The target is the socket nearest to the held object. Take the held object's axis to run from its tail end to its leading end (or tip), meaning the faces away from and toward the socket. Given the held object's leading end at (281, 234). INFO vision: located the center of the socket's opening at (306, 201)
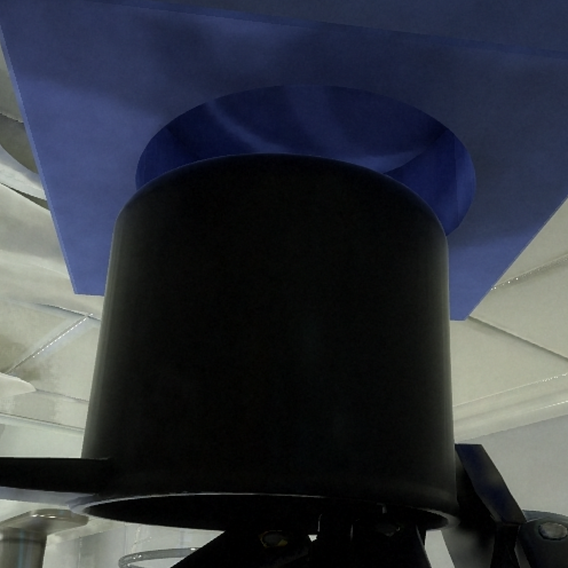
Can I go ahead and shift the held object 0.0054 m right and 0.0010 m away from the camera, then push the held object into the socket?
Not yet. Swing the held object's tail end 3° towards the camera, pivoting on its leading end. Then make that move, and guide it straight in.
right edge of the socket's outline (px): (472, 204)
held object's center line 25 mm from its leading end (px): (277, 344)
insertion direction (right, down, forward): [0.00, -0.96, 0.28]

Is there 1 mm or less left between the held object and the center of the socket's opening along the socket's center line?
no
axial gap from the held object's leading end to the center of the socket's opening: 0.0089 m
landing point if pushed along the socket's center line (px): (281, 198)
